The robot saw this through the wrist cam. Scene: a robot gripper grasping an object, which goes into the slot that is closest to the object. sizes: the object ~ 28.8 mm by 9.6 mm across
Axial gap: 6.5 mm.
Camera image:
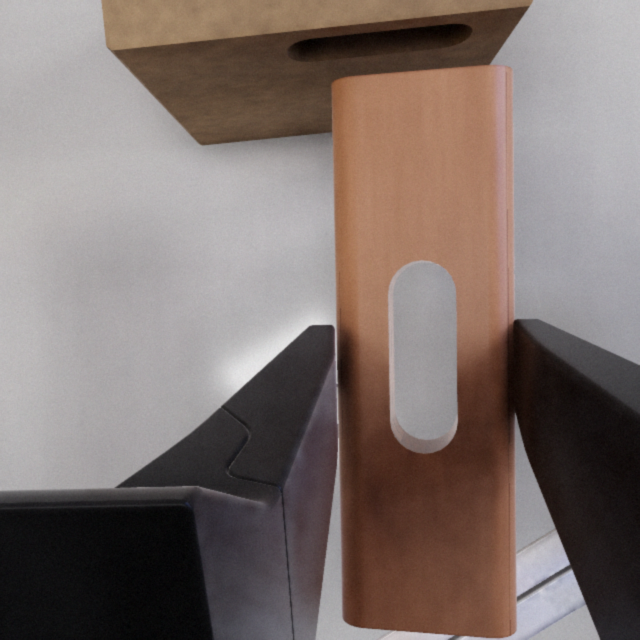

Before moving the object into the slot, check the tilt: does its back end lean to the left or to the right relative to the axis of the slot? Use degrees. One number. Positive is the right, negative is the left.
-4.3
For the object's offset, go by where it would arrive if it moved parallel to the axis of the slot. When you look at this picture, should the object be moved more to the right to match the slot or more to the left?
left
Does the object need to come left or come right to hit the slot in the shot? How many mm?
Left, 6.1 mm
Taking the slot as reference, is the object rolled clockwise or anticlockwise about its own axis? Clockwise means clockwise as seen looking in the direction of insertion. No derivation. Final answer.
Anticlockwise
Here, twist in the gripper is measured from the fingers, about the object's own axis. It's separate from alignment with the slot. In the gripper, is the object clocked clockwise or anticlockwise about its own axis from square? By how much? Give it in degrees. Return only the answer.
Anticlockwise, 9.8°
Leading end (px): (420, 79)
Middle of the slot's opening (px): (378, 43)
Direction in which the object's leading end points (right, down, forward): [-0.02, -1.00, -0.05]
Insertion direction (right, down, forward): [-0.10, -0.99, -0.05]
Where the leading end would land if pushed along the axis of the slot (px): (416, 38)
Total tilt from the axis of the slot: 4.3°
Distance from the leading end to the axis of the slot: 6.1 mm
